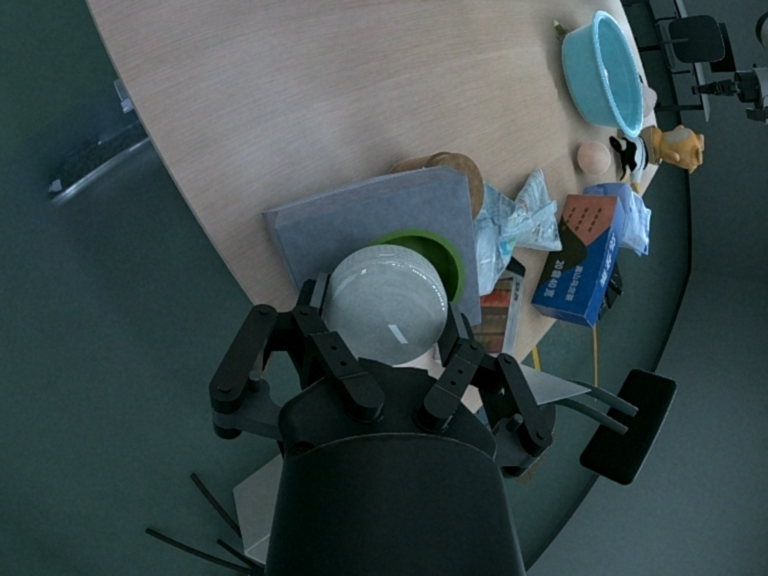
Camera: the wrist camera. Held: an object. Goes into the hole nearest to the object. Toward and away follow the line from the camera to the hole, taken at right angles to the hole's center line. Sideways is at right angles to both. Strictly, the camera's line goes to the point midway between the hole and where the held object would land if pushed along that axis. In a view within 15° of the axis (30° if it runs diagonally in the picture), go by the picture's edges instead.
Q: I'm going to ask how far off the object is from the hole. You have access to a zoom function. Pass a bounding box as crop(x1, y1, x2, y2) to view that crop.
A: crop(210, 130, 510, 430)
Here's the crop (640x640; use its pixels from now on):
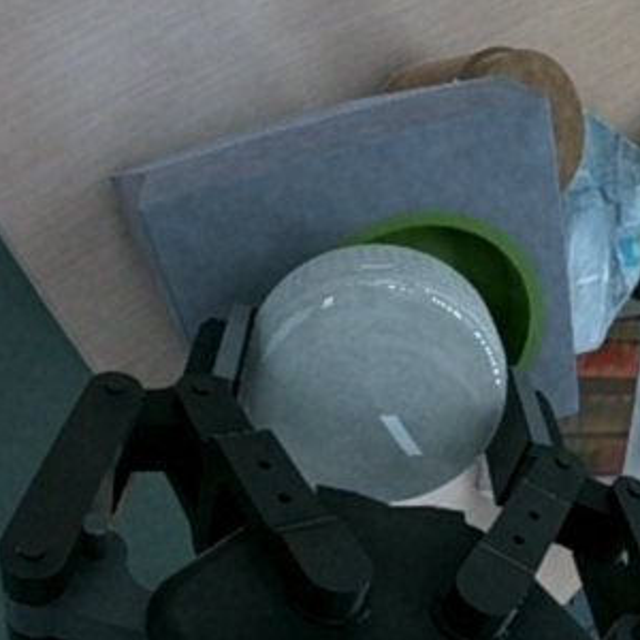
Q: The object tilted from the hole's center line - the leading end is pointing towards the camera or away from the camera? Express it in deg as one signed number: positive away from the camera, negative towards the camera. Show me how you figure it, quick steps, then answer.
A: Leading end at (373, 361)
20 mm back along its center line: (376, 398)
If it were straight, that would be at (389, 400)
The difference has a component of 6.9 px towards the camera
At about 3.13 px/mm, that's 6.9 / 3.13 = 2.2 mm
Its back end leans asin(2.2 / 20) = 6° that way, so its leading end points away from the camera
Final answer: +6
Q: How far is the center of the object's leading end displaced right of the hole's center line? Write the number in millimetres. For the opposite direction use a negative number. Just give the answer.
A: -15.3
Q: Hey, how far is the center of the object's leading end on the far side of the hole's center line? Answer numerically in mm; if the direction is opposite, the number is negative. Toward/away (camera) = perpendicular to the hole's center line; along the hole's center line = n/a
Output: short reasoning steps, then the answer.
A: Leading end at (373, 361), hole at (419, 337)
Gap along the axis ≈ 19.9 mm
Pushed straight in, it lands at (359, 328)
Its miss has a component of 33.9 px towards the camera
Scale that way ≈ 2.77 px/mm
Offset = 33.9 / 2.77 = 12.2 mm
Final answer: -12.2
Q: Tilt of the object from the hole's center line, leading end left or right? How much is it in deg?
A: Right, 8°
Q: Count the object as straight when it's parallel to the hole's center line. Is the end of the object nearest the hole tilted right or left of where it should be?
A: right
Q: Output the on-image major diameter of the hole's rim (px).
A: 238 px
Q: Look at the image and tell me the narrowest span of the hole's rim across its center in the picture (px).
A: 199 px
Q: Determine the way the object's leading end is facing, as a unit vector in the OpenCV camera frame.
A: [-0.03, -0.45, 0.89]
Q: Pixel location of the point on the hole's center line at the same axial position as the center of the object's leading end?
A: (437, 370)
